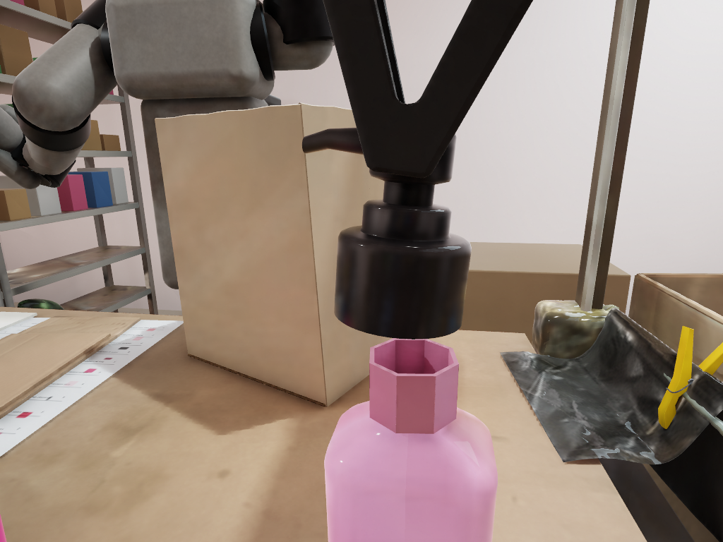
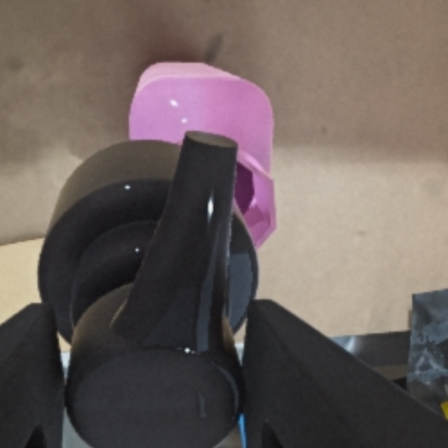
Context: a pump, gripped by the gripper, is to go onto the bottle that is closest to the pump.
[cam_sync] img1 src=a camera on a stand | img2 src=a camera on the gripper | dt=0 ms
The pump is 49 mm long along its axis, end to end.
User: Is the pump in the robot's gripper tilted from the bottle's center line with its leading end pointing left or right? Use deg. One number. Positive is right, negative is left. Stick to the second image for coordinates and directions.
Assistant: 0
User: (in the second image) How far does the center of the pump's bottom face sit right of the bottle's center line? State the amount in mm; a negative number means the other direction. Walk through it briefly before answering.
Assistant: Leading end at (145, 229), bottle at (215, 212)
Gap along the axis ≈ 19.8 mm
Pushed straight on, it lands at (145, 198)
Its miss has a component of 66.1 px left
Scale that way ≈ 4.44 px/mm
Offset = 66.1 / 4.44 = 14.9 mm
Final answer: -14.9
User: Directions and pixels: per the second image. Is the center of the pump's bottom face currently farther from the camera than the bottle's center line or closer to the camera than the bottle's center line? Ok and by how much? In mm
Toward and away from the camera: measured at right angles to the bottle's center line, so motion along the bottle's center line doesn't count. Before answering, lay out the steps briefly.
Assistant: The second image: leading end at (145, 229), bottle at (215, 212)
The first image: leading end at (397, 313), bottle at (412, 355)
Let g be the gap along the axis, d the offset away from the second image's camera, and s the offset to the right in the second image
s ≈ -14.9 mm
In the second image it looks -1.7 mm out along the axis: 0.34 g + 0.92 d + 0.16 s = -1.7
In the first image it looks 11.1 mm out along the axis: 0.9 g + 0.06 d + 0.43 s = 11.1
Solving: g = 19.9 mm, d = -6.6 mm
Final answer: closer, 6.6 mm
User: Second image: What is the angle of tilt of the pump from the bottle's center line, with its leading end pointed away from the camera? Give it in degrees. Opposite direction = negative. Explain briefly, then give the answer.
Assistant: If it were straight, the pump would be seen about 21° from end-on
It's seen about 25° from end-on
Its back end leans 25 - 21 = 4° farther from the camera, so its leading end points closer to the camera
Final answer: -4
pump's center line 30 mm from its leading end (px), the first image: (407, 205)
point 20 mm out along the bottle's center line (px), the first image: (413, 296)
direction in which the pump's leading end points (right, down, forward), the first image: [-0.07, 0.97, 0.24]
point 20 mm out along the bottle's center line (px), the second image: (228, 246)
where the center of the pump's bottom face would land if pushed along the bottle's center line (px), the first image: (396, 378)
